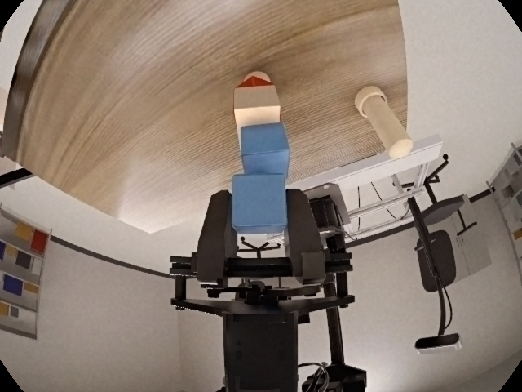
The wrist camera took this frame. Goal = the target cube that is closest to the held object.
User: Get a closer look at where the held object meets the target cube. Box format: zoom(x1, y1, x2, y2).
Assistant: zoom(200, 120, 340, 260)
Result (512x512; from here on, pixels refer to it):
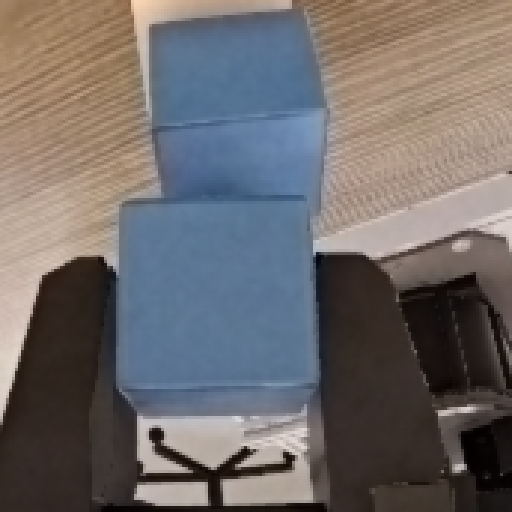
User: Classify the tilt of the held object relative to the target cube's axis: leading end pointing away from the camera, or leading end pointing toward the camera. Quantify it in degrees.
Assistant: toward, 13 deg
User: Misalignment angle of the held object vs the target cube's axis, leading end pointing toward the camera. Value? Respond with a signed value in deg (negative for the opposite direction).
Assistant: 13
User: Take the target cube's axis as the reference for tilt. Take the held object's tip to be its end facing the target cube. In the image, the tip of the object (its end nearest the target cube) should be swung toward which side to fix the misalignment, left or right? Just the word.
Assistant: left
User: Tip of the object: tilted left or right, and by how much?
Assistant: Right by 4°
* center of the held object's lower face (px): (215, 230)
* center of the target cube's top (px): (242, 176)
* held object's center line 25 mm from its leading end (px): (217, 379)
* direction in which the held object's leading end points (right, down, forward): [-0.02, -0.95, 0.30]
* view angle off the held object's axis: 69 deg
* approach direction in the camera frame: [-0.08, -0.85, 0.52]
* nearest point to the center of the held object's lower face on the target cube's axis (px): (249, 228)
